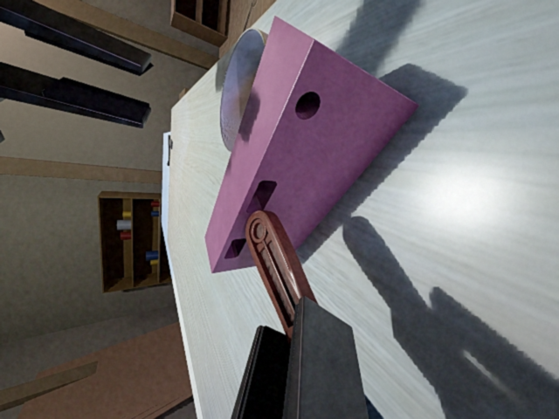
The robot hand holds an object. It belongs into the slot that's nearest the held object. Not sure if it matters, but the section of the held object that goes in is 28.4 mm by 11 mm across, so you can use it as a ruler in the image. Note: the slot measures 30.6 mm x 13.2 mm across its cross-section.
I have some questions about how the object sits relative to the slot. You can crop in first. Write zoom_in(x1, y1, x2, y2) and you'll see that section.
zoom_in(160, 150, 360, 350)
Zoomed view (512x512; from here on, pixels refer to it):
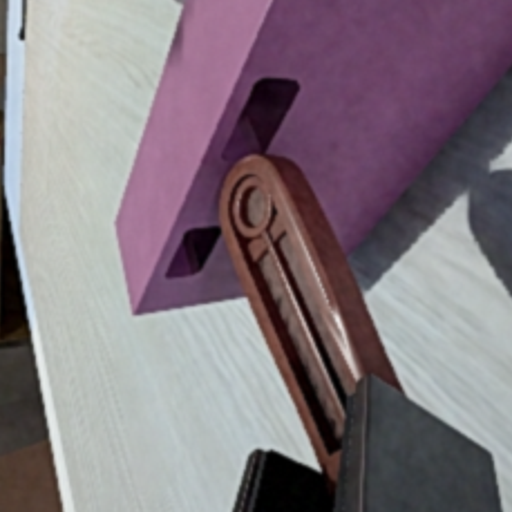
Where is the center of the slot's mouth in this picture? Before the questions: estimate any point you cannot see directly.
(259, 122)
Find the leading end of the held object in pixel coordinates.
(245, 166)
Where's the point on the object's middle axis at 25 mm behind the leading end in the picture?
(279, 243)
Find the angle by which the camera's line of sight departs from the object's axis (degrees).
57°
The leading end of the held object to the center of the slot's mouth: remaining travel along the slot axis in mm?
2.9 mm
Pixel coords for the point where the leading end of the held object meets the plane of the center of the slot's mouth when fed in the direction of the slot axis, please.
(242, 158)
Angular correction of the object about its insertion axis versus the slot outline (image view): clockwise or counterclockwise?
counterclockwise
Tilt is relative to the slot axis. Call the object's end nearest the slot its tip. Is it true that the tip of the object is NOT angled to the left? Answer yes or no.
no
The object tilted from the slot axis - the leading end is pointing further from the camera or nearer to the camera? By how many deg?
nearer, 2°
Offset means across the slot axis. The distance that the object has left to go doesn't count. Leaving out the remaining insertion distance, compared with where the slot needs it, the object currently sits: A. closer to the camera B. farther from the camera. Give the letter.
B
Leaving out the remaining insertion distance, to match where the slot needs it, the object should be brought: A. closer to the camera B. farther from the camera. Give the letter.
A
